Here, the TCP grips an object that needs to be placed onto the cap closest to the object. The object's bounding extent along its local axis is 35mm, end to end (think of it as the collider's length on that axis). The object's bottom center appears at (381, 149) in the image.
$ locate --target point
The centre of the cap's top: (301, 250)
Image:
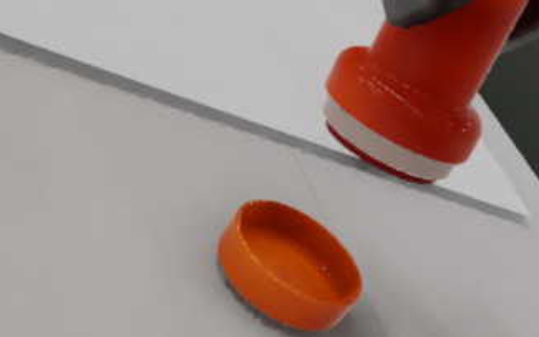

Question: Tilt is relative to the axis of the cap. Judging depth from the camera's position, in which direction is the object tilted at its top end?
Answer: Away from the camera's position

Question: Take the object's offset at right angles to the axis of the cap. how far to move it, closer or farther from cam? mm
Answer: closer, 2.0 mm

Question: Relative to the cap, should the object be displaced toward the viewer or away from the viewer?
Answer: Toward the viewer

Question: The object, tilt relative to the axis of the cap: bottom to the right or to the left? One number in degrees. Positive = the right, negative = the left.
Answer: 9

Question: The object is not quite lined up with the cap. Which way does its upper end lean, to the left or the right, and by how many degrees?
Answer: To the left, 9°

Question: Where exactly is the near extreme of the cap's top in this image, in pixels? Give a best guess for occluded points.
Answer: (278, 281)

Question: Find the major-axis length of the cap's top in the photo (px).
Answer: 149

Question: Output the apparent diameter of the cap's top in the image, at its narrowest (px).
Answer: 72

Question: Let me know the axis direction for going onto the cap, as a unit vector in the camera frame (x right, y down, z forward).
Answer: [-0.58, 0.66, 0.48]

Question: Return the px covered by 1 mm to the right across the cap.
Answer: 5.9

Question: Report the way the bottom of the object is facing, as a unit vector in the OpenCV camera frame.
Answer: [-0.47, 0.78, 0.41]

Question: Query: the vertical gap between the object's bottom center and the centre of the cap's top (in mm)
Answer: 22.6

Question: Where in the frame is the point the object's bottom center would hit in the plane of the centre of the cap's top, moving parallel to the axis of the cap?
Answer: (306, 247)
